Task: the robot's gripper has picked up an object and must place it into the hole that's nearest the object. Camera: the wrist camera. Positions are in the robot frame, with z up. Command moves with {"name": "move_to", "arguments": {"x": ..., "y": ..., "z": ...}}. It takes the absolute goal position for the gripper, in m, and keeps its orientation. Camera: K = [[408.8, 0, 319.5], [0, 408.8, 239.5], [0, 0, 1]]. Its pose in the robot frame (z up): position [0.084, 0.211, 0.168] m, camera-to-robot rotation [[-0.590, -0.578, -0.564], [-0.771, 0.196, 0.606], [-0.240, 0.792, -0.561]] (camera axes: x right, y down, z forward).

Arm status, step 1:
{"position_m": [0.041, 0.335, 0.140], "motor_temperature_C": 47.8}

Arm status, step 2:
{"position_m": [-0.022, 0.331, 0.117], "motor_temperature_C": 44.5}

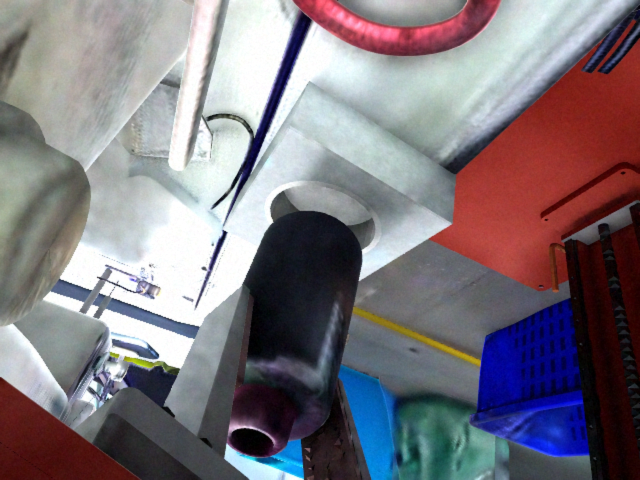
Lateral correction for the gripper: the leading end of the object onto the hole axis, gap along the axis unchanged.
{"name": "move_to", "arguments": {"x": -0.021, "y": 0.329, "z": 0.117}}

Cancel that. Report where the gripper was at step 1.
[0.041, 0.335, 0.140]

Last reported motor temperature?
44.5 C
